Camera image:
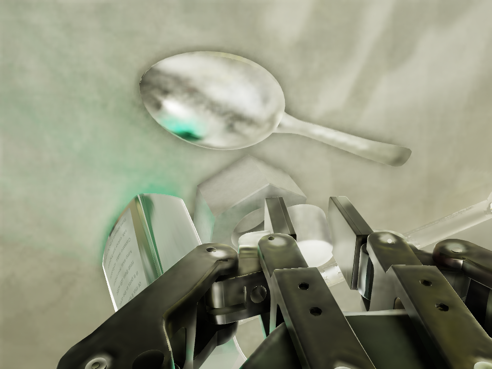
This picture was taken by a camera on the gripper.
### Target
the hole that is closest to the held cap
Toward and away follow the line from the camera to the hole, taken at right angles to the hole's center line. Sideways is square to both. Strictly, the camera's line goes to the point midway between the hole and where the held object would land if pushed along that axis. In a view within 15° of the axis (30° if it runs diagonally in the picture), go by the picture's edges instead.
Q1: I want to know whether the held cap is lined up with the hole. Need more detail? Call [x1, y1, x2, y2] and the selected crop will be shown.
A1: [190, 140, 410, 360]
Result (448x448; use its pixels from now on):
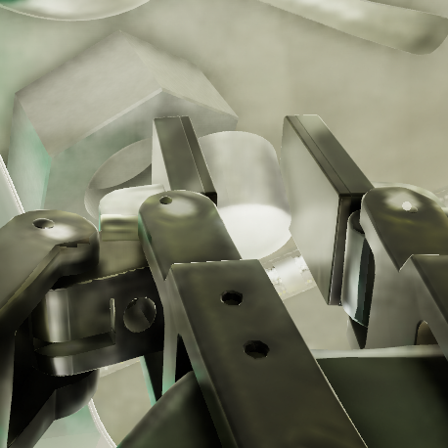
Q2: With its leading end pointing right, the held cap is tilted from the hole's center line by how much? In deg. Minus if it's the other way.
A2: 20
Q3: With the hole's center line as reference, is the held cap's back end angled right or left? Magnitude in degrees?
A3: left, 20 deg
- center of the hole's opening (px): (138, 181)
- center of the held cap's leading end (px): (221, 164)
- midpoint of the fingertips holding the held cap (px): (231, 167)
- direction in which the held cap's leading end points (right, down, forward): [-0.09, -0.74, 0.66]
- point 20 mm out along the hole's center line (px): (182, 250)
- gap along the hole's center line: 6 mm
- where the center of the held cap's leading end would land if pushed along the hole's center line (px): (207, 144)
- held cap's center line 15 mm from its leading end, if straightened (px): (259, 215)
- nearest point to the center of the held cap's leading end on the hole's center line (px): (152, 202)
